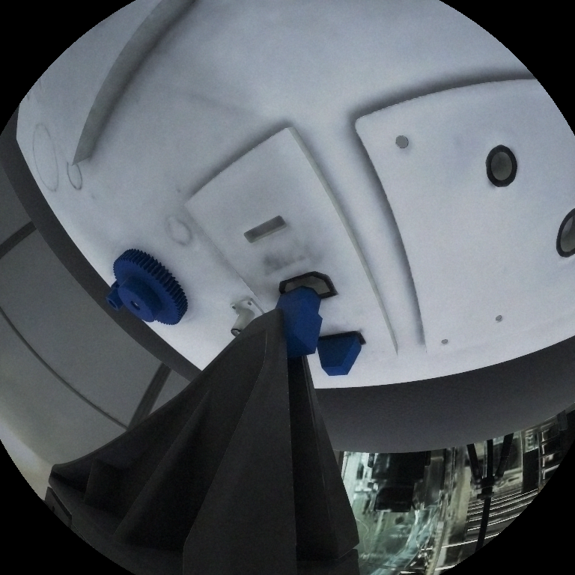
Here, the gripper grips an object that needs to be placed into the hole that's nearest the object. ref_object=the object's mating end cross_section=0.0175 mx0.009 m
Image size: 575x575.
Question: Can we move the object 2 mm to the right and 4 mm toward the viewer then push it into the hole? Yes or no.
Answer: No. Turn the object 8.3 degrees clockwise, as seen from its back end. Then make that move, and push it straight in.

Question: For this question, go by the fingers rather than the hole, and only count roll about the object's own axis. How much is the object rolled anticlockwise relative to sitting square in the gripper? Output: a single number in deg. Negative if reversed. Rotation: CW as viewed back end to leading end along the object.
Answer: +10.0

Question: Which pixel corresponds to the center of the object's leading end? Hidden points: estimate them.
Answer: x=297, y=297

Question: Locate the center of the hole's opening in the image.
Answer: x=304, y=288

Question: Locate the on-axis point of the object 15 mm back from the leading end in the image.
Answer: x=288, y=326

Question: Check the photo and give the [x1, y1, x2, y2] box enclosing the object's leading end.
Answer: [280, 286, 320, 310]

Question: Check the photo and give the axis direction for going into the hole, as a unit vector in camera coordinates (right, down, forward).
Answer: [0.26, -0.67, 0.70]

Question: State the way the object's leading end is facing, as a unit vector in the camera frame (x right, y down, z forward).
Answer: [0.26, -0.67, 0.70]

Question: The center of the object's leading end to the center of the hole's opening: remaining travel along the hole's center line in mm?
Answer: 2 mm

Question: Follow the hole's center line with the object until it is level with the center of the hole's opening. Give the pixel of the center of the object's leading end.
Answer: x=299, y=293

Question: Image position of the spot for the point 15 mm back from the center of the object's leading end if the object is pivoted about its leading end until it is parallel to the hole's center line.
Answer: x=288, y=326

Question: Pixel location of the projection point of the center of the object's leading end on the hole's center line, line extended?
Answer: x=303, y=293
